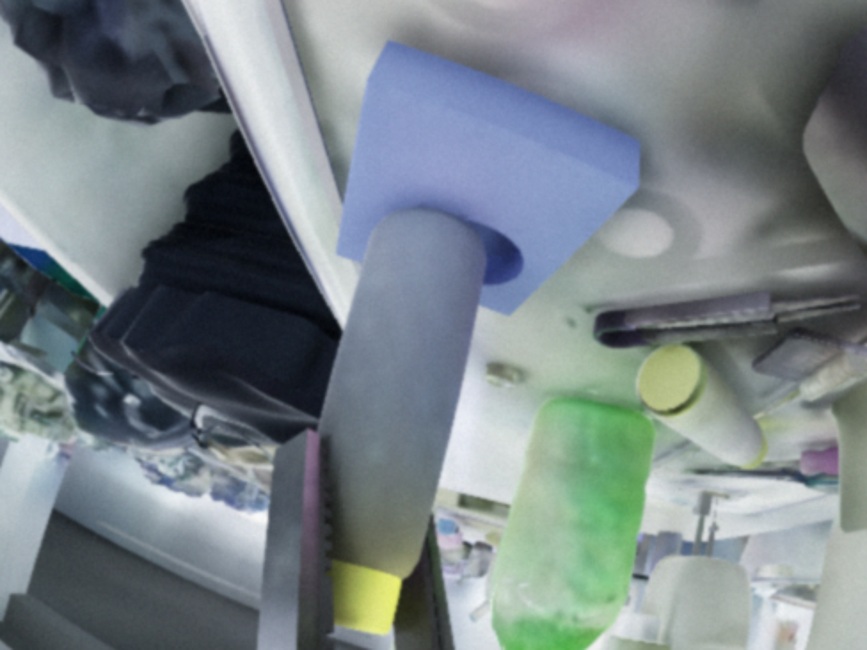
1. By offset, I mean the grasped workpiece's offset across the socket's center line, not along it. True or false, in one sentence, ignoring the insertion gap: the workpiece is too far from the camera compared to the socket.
False, it is not too far from the camera.
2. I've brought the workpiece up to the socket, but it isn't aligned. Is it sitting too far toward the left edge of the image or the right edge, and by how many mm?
The left edge, 12 mm
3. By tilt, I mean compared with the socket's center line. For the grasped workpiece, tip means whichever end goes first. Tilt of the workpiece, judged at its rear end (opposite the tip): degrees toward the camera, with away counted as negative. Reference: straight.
9°
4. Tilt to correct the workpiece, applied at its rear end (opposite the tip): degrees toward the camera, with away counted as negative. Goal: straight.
-9°
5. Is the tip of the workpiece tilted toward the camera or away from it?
away
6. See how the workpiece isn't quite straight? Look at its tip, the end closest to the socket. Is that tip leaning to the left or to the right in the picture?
Left
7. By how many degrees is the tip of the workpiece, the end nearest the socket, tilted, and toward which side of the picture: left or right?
3° to the left
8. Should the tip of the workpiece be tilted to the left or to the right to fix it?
The tip should be tilted to the right.
